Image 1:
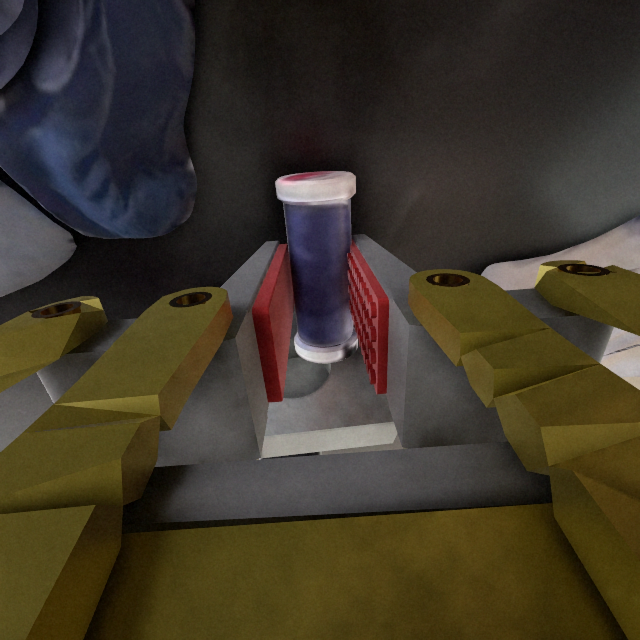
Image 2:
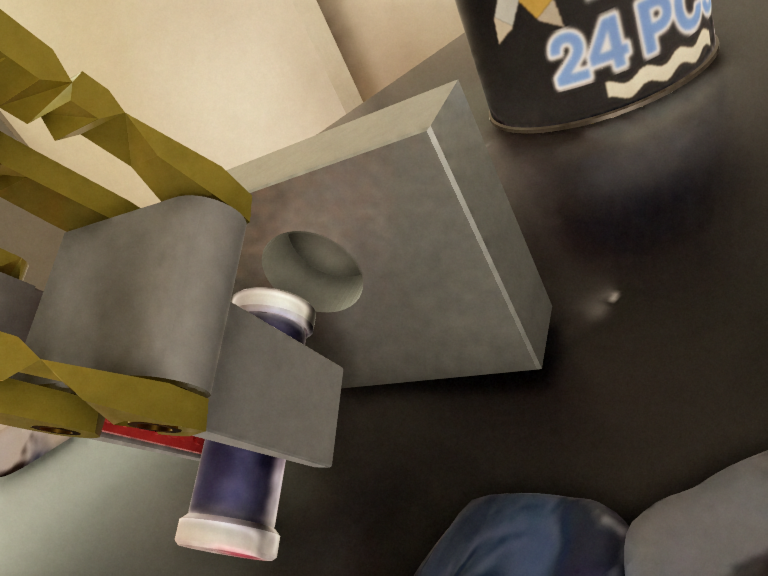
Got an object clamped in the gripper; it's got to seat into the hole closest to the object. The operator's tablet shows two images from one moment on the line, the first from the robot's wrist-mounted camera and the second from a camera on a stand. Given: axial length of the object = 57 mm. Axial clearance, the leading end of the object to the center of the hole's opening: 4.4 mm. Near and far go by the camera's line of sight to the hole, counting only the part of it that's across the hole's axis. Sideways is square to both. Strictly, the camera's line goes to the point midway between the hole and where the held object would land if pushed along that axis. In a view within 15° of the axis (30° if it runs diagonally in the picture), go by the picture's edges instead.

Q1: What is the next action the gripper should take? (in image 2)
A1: Tilt the object's rear end 17° to the left and 12° nearer to the camera, pivoting on its leading end. Shift the object 3.2 mm to the right and 13.1 mm nearer to the camera. Then push it straight in.
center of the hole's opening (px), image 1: (293, 366)
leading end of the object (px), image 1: (326, 346)
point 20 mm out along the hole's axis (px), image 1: (287, 336)
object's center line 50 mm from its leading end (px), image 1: (317, 205)
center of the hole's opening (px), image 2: (311, 273)
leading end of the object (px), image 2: (273, 306)
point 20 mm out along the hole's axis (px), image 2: (274, 329)
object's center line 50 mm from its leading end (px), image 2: (217, 511)
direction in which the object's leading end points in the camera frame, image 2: [0.15, -0.86, 0.49]
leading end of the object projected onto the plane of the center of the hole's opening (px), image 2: (281, 295)
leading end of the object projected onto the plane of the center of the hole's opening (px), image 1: (326, 353)
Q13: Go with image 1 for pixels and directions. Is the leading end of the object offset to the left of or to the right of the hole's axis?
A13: right
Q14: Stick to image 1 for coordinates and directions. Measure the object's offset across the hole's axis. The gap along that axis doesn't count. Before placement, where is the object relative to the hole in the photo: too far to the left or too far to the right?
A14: It's too far to the right.
